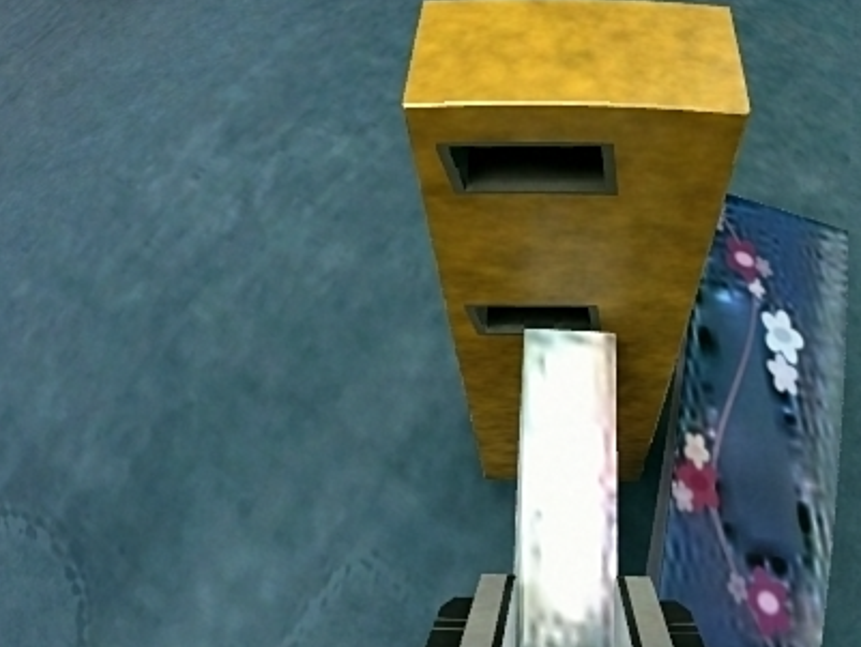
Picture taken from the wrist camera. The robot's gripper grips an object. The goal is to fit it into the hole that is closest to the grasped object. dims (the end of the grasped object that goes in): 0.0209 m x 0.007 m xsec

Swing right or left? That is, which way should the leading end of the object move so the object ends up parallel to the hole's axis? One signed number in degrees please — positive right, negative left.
-1
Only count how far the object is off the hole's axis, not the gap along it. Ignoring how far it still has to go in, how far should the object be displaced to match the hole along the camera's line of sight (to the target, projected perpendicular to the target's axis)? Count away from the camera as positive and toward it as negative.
-4.3 mm
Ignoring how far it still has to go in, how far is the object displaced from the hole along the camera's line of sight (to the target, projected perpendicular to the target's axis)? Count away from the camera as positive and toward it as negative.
+4.3 mm
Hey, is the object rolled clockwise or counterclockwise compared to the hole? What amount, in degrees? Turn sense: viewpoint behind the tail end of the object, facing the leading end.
6° clockwise
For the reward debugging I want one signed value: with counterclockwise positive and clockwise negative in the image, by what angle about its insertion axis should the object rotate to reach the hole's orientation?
6°
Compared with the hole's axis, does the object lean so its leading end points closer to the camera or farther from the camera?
closer
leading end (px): (569, 335)
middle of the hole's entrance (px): (534, 320)
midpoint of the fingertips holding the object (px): (564, 634)
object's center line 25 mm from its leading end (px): (567, 447)
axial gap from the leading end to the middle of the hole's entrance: 1.2 mm
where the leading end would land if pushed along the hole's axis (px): (569, 331)
